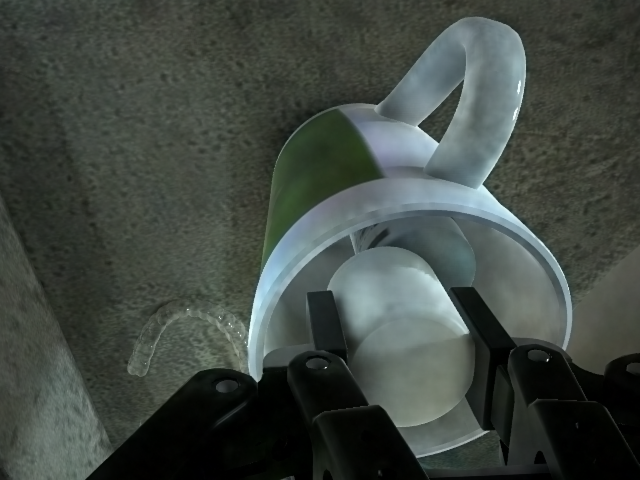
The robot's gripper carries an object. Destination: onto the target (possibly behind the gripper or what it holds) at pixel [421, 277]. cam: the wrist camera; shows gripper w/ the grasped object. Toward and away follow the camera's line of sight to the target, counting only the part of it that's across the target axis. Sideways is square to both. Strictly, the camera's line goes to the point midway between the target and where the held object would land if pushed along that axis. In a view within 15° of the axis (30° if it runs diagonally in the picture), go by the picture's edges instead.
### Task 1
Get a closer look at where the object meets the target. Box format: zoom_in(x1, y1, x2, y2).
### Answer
zoom_in(190, 120, 550, 480)
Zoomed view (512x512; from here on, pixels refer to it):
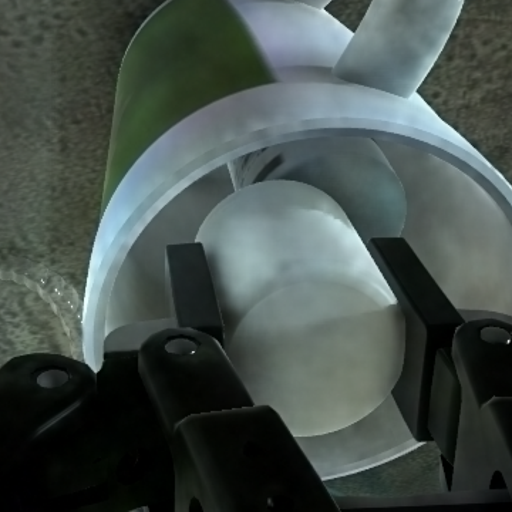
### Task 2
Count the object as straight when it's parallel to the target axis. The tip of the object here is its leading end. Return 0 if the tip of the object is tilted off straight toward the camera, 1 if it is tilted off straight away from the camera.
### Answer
1
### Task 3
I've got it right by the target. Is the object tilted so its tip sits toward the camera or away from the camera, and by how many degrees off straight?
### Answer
Tip away from the camera, 11.0°
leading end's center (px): [273, 255]
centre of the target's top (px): [328, 224]
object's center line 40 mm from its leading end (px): [311, 357]
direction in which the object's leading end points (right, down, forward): [-0.06, -0.33, 0.94]
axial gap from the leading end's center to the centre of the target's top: 5 mm
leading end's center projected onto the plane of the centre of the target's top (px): [269, 242]
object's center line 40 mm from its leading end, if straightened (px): [318, 393]
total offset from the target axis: 13 mm
